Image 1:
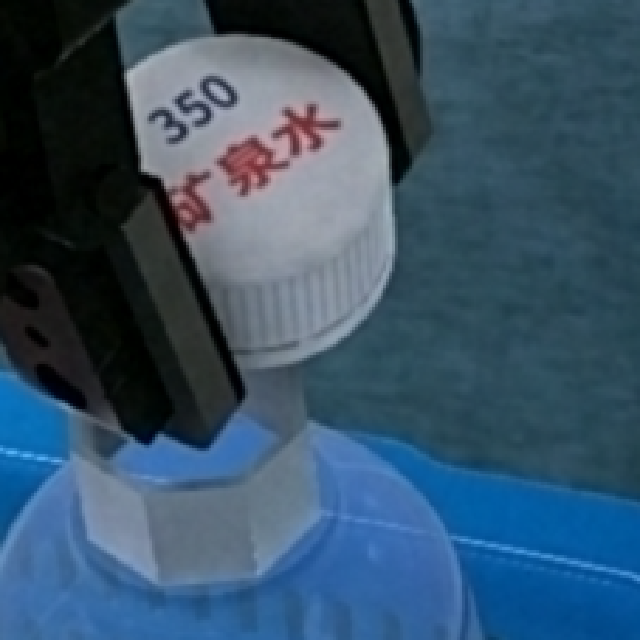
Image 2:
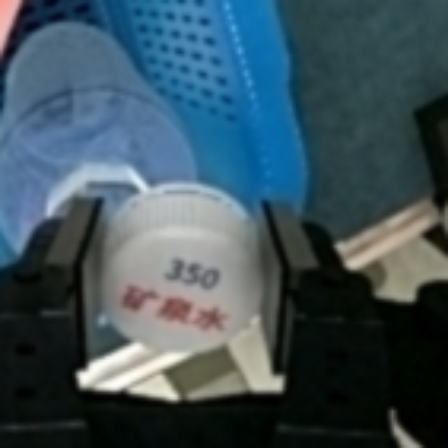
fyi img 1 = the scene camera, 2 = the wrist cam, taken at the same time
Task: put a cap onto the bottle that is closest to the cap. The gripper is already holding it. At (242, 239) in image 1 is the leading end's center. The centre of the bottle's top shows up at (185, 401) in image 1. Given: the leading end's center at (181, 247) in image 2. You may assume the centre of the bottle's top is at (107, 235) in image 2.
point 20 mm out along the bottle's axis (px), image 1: (159, 258)
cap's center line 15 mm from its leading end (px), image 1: (233, 157)
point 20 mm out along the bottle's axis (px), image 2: (117, 274)
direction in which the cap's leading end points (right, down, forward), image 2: [0.01, -0.44, 0.90]
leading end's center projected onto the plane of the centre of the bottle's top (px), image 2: (171, 227)
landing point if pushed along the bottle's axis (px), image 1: (254, 318)
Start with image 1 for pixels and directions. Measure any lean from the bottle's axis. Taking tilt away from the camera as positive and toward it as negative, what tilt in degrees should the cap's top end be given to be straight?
+16.1°
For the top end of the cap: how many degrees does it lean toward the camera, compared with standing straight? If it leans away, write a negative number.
+16.1°
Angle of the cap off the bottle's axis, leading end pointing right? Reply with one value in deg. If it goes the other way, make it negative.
-1.2
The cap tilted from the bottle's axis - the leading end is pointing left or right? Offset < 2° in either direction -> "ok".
ok
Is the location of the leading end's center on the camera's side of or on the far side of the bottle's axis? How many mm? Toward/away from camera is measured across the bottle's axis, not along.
far side, 11.6 mm
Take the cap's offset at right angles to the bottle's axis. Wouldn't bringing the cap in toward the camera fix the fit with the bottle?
Yes
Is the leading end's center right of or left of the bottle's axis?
right
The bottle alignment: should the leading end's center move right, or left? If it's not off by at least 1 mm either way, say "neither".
left
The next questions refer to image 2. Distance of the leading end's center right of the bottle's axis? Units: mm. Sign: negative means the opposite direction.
14.3
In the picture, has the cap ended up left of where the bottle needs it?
No
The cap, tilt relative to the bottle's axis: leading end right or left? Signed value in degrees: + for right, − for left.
14.1
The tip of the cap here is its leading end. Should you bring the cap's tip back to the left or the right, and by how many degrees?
The left, 14.1°
